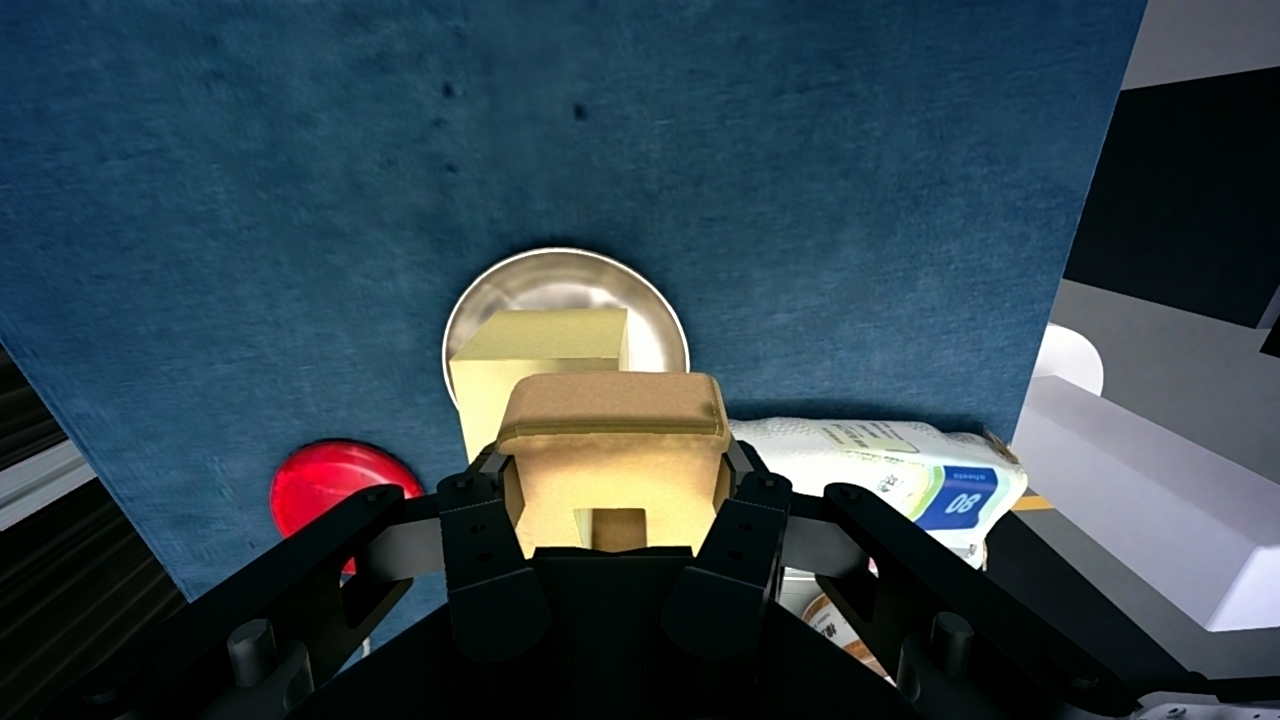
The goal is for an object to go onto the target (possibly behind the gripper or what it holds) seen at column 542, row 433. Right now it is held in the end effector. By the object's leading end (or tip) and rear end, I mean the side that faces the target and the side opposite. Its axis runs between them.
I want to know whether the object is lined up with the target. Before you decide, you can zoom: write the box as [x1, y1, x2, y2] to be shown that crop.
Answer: [290, 100, 910, 720]
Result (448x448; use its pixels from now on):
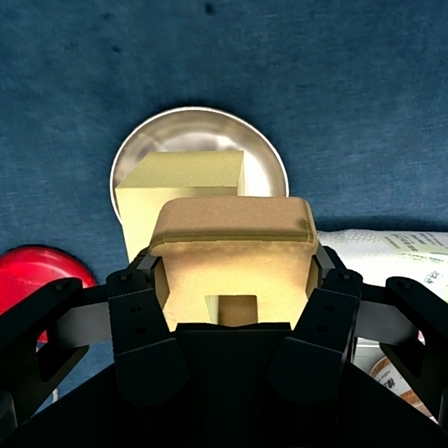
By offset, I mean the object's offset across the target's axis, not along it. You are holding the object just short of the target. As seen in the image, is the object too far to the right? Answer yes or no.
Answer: Yes
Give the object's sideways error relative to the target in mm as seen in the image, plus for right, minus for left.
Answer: +33.8 mm
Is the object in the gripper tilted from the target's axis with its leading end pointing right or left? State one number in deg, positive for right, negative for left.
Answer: -3
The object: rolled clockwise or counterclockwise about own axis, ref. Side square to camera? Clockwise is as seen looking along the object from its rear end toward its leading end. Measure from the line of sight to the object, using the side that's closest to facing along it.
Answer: counterclockwise
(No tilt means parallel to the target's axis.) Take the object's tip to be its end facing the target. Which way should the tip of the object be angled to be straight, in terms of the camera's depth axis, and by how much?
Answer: Away from the camera, 13°
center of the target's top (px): (182, 240)
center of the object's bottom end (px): (236, 268)
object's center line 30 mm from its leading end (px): (234, 317)
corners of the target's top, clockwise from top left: (114, 188), (240, 188), (240, 285), (131, 286)
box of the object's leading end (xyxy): [160, 193, 308, 321]
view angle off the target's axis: 35 degrees
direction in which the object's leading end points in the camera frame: [-0.02, -0.60, 0.80]
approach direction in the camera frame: [-0.02, -0.40, 0.92]
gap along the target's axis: 20.1 mm
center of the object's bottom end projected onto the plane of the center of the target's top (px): (237, 248)
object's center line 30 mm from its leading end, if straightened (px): (234, 308)
